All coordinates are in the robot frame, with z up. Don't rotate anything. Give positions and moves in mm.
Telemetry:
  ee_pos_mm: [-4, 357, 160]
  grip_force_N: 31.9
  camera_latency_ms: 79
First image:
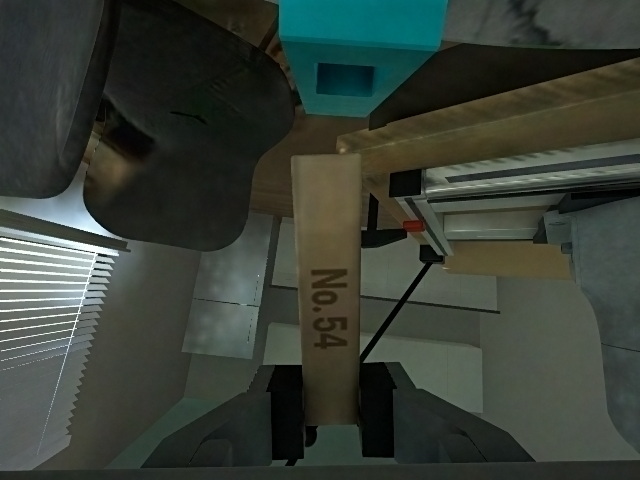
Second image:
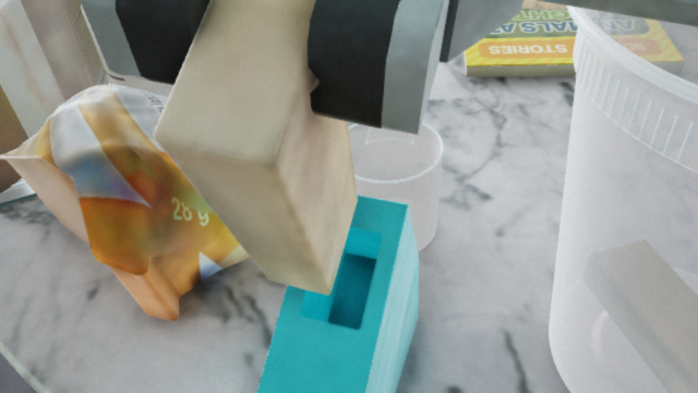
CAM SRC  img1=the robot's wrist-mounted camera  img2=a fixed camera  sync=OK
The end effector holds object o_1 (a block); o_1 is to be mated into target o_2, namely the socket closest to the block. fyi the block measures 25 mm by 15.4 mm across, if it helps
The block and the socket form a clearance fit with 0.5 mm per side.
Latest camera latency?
79 ms
